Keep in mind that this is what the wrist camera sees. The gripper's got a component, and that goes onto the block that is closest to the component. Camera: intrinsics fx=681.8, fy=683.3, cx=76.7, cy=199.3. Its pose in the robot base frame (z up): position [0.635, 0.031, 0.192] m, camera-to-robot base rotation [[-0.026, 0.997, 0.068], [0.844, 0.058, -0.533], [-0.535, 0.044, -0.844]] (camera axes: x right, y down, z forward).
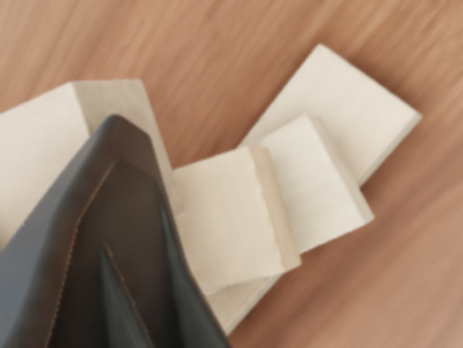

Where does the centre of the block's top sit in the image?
(206, 224)

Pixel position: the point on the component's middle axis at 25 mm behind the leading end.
(40, 185)

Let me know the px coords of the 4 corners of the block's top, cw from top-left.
(136, 181), (248, 143), (286, 273), (168, 299)

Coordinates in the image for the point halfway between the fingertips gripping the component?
(54, 152)

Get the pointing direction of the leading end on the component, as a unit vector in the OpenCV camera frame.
[0.50, -0.17, 0.85]

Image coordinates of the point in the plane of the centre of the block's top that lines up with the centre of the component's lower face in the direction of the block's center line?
(145, 166)

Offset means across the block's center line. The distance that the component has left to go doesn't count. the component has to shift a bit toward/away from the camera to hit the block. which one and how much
toward, 14 mm

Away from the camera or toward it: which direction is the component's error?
Away from the camera.

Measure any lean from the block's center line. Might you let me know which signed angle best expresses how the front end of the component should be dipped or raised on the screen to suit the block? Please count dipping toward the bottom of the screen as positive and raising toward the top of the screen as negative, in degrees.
+7.5°

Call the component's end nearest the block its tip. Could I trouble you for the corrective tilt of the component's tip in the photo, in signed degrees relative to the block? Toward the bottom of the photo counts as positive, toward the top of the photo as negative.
+7.5°

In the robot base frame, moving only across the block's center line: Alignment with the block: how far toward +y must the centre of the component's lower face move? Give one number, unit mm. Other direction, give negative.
16

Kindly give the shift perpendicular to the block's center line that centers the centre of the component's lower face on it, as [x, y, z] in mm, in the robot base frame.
[12.7, 16.0, 0.0]

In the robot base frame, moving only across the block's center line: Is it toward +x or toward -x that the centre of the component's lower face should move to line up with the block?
+x

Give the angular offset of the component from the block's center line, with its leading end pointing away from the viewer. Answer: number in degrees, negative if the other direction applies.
1.0

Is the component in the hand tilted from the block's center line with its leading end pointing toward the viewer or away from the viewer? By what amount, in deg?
away, 1.0°

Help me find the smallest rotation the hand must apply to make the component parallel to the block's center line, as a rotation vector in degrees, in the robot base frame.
[2, -7, 0]

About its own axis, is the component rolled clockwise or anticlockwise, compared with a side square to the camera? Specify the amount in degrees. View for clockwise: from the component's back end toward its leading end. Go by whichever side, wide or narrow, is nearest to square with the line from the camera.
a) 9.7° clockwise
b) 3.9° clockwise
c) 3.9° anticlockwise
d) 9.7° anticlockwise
c
